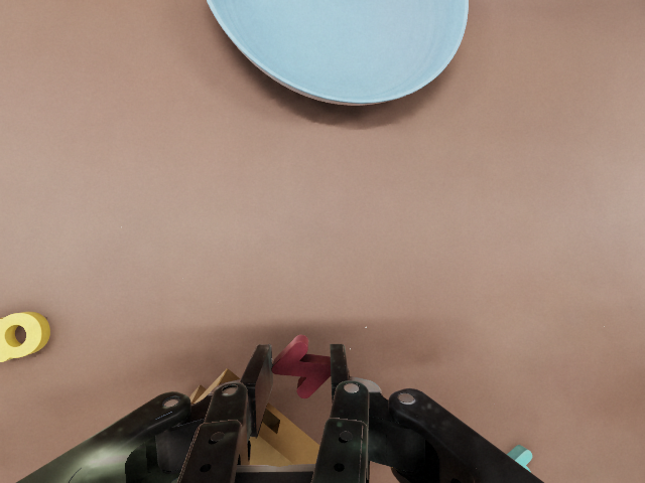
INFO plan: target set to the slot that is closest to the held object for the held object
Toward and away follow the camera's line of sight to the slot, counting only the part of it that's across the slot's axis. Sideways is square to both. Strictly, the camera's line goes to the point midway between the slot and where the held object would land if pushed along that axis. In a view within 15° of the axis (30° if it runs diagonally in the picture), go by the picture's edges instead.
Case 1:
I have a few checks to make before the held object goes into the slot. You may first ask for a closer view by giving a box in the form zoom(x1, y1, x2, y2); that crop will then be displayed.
zoom(230, 330, 350, 450)
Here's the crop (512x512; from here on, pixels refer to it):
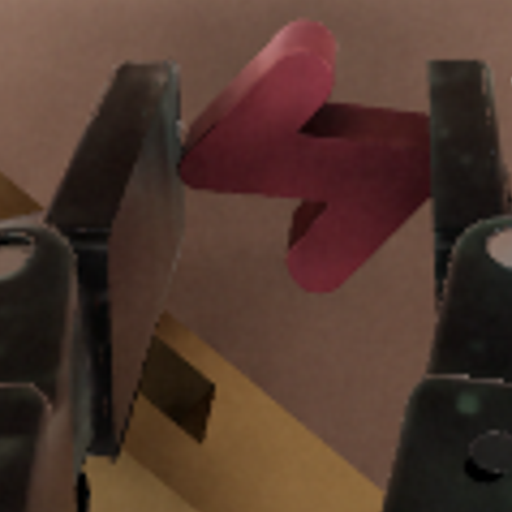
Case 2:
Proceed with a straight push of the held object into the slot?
Not yet. Move the held object 9.5 mm to the near side. Then guide it straight in.
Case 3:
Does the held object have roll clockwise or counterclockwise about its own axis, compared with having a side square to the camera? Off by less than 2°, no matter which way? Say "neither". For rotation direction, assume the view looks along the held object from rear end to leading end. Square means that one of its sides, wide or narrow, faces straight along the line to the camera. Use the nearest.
counterclockwise
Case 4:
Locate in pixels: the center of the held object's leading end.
(248, 220)
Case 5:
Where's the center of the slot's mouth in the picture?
(126, 345)
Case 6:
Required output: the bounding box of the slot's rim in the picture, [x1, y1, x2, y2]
[28, 249, 216, 446]
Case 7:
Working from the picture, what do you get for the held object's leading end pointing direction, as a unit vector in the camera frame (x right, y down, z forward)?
[-0.67, 0.73, 0.12]
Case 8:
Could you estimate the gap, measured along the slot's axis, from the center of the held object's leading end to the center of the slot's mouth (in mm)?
15.6 mm
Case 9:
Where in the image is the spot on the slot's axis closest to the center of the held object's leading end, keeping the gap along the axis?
(217, 253)
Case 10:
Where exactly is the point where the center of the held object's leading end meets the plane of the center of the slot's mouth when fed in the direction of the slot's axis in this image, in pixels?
(161, 307)
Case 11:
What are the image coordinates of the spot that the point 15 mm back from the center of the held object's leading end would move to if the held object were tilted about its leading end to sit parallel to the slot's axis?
(333, 133)
